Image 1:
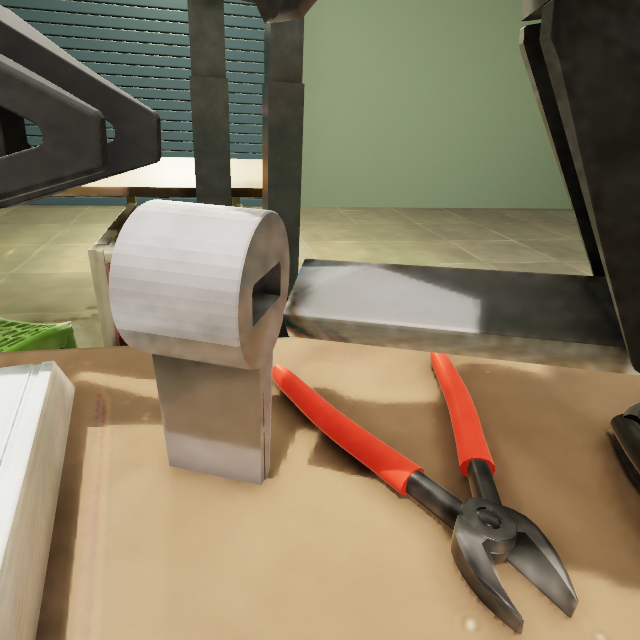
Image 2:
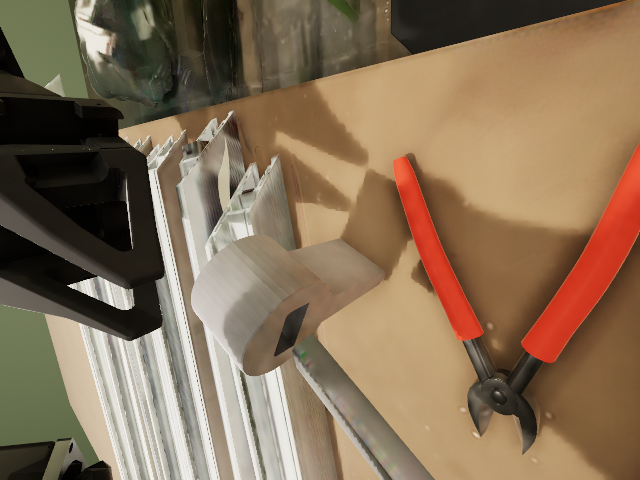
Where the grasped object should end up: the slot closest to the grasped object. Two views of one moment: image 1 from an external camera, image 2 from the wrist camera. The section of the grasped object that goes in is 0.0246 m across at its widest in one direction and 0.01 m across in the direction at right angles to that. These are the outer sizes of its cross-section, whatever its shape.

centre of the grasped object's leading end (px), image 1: [297, 295]
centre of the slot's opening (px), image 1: [267, 291]
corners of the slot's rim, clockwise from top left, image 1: [251, 286], [280, 260], [280, 295], [252, 327]
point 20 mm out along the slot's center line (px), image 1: [330, 299]
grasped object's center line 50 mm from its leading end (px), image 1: [469, 309]
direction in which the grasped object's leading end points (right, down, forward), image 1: [-0.96, -0.09, 0.27]
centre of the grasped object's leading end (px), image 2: [304, 351]
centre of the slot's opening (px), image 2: [290, 330]
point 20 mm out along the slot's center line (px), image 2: [323, 364]
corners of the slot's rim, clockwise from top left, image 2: [287, 313], [309, 302], [294, 345], [272, 358]
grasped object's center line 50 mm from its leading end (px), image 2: [394, 466]
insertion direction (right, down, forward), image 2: [-0.69, -0.53, 0.49]
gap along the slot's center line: 10 mm
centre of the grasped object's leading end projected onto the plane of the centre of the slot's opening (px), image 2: [288, 335]
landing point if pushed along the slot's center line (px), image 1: [265, 290]

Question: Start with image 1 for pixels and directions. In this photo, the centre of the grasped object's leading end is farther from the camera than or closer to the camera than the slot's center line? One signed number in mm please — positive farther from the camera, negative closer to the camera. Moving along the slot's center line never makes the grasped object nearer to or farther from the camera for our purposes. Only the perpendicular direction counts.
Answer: -2

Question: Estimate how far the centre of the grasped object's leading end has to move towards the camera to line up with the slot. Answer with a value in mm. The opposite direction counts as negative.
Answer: -2

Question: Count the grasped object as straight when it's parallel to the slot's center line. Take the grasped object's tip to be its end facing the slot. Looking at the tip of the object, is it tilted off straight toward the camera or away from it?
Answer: Away

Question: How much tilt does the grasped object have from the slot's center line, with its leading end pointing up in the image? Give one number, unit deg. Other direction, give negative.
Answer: -2.4

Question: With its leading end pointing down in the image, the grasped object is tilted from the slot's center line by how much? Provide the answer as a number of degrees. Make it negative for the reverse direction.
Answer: 2.4

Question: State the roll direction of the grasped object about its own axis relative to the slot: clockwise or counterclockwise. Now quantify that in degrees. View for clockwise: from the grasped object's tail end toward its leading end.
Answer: counterclockwise, 27.3°

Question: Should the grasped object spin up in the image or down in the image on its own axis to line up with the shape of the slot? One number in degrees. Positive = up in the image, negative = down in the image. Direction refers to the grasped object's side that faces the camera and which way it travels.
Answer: 27.3

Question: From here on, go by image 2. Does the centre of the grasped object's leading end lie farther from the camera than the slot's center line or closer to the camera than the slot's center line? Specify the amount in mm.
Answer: farther, 1 mm

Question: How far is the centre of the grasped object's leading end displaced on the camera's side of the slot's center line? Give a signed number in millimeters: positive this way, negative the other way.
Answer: -1
